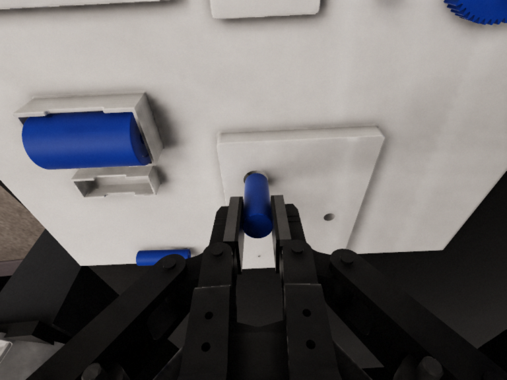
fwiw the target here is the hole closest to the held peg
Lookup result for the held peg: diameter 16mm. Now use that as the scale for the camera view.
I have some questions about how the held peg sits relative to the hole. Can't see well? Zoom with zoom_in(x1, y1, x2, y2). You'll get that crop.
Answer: zoom_in(210, 130, 340, 260)
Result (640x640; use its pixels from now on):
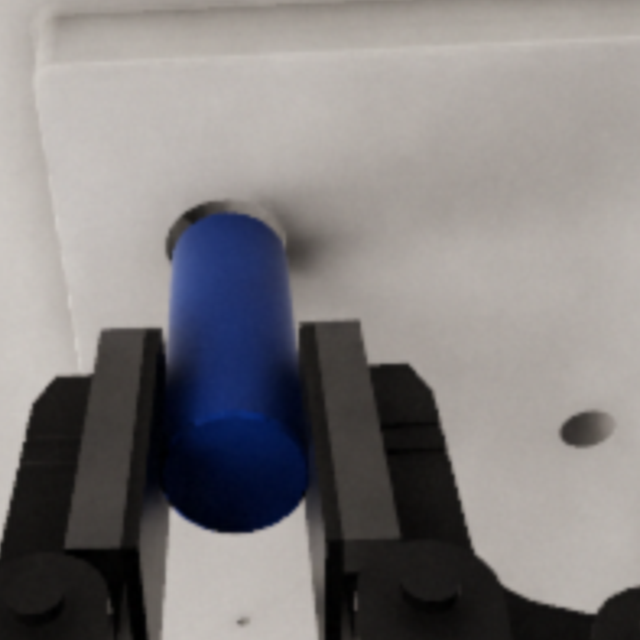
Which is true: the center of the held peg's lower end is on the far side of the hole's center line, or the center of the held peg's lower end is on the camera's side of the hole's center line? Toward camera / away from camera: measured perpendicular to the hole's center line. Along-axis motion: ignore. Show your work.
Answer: Leading end at [229, 263], hole at [225, 246]
Gap along the axis ≈ 5.3 mm
Pushed straight in, it lands at [228, 238]
Its miss has a component of 8.1 px towards the camera
Scale that way ≈ 5.34 px/mm
Offset = 8.1 / 5.34 = 1.5 mm
Answer: Camera's side
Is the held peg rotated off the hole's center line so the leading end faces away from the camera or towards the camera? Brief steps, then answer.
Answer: Leading end at [229, 263]
30 mm back along its center line: [232, 379]
If it were straight, that would be at [237, 427]
The difference has a component of 42.2 px towards the camera
At about 5.62 px/mm, that's 42.2 / 5.62 = 7.5 mm
Its rear end leans asin(7.5 / 30) = 14° that way, so its leading end points away from the camera
Answer: Away
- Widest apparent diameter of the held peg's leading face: 116 px
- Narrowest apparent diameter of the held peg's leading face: 102 px
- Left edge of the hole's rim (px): [166, 249]
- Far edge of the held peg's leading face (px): [231, 313]
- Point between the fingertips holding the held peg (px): [233, 427]
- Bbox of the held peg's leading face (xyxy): [171, 210, 287, 313]
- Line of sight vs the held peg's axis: 27 degrees
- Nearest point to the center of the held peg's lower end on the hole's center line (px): [227, 271]
